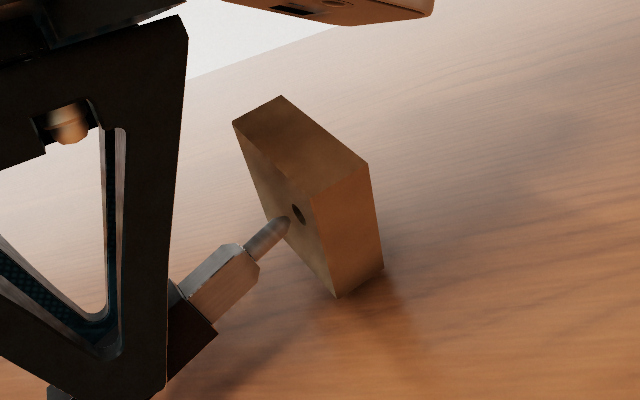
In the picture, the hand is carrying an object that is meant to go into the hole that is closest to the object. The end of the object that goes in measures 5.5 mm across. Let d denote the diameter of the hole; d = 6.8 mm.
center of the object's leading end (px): (288, 218)
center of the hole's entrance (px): (299, 215)
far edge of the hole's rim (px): (296, 216)
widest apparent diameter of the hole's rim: 26 px
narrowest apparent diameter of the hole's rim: 6 px
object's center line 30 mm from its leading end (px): (200, 299)
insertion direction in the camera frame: [0.82, -0.50, 0.29]
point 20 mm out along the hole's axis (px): (233, 255)
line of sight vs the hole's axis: 76.0°
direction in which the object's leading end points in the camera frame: [0.72, -0.66, 0.21]
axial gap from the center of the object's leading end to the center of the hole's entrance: 3 mm
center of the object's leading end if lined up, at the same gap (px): (289, 221)
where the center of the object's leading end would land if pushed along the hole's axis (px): (298, 212)

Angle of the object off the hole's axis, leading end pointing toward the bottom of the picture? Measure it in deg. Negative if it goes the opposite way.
-11.1

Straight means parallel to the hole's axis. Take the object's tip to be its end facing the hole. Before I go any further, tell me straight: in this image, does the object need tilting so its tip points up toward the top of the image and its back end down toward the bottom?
No

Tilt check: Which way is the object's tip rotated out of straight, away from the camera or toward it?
The tip is rotated 4.1° toward the camera.

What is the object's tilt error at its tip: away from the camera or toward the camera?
The tip is off by 4.1° toward the camera.

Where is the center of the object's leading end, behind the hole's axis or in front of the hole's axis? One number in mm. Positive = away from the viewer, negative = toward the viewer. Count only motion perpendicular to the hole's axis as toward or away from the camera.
-1
